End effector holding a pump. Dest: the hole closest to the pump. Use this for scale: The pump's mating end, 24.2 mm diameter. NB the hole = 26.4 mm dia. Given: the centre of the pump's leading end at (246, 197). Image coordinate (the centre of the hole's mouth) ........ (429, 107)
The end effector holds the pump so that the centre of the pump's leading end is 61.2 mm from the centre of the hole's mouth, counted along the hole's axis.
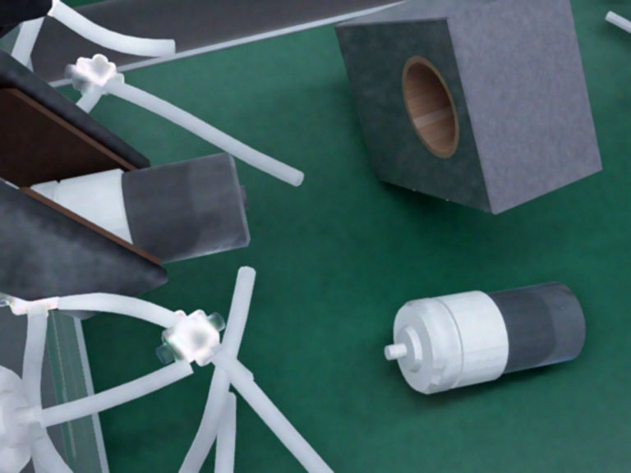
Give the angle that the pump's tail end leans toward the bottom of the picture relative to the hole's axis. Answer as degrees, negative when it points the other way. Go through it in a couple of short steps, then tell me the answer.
Leading end at (246, 197)
30 mm back along its center line: (129, 221)
If it were straight, that would be at (134, 239)
The difference has a component of 19.1 px toward the top of the picture
At about 4.05 px/mm, that's 19.1 / 4.05 = 4.7 mm
Its tail end leans asin(4.7 / 30) = 9° that way, so its leading end points toward the bottom of the picture
Answer: -9
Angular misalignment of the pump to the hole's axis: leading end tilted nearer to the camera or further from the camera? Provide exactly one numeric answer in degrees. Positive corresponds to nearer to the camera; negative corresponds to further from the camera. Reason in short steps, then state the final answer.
If it were straight, the pump would be seen about 77° from end-on
It's seen about 90° from end-on
Its tail end leans 90 - 77 = 13° further from the camera, so its leading end points nearer to the camera
Answer: 13
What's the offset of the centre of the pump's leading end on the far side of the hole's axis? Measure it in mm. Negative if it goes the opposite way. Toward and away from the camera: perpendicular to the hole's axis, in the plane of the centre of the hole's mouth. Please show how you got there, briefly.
Leading end at (246, 197), hole at (429, 107)
Gap along the axis ≈ 61.2 mm
Pushed straight in, it lands at (451, 119)
Its miss has a component of 16.6 px nearer to the camera
Scale that way ≈ 1.62 px/mm
Offset = 16.6 / 1.62 = 10.2 mm
Answer: -10.2
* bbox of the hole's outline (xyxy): [405, 62, 455, 152]
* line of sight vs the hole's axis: 64°
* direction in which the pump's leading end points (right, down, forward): [0.98, -0.20, 0.07]
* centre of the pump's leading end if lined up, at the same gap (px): (231, 181)
